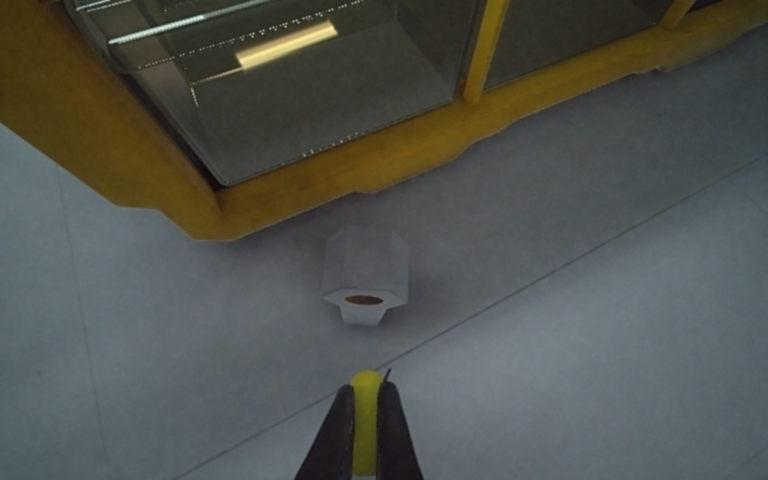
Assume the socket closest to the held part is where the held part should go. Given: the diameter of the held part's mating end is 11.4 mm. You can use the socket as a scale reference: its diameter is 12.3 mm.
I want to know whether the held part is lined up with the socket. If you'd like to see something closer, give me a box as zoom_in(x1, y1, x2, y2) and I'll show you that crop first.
zoom_in(240, 230, 490, 480)
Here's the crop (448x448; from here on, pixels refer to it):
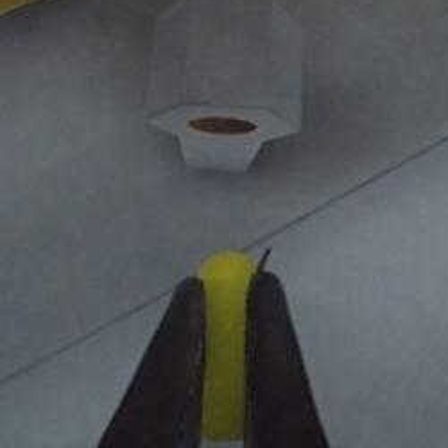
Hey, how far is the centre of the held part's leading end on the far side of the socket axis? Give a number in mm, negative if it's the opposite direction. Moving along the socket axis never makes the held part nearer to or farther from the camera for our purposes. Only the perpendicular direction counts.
-2.9
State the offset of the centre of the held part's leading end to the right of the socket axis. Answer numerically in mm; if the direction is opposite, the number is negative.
2.7
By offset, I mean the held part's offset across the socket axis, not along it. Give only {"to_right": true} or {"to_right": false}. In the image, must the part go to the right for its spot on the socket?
{"to_right": false}
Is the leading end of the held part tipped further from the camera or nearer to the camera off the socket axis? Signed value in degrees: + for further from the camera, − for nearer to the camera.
-6.6
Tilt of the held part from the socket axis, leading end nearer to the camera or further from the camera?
nearer
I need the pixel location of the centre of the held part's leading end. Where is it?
(231, 251)
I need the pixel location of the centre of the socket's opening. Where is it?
(222, 126)
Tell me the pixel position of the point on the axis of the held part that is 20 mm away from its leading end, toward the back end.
(224, 392)
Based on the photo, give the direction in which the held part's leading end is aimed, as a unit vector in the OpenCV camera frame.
[0.04, -0.95, 0.30]
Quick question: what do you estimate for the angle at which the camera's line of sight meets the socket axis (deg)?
75.6°
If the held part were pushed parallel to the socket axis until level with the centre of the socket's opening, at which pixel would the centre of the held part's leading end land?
(238, 123)
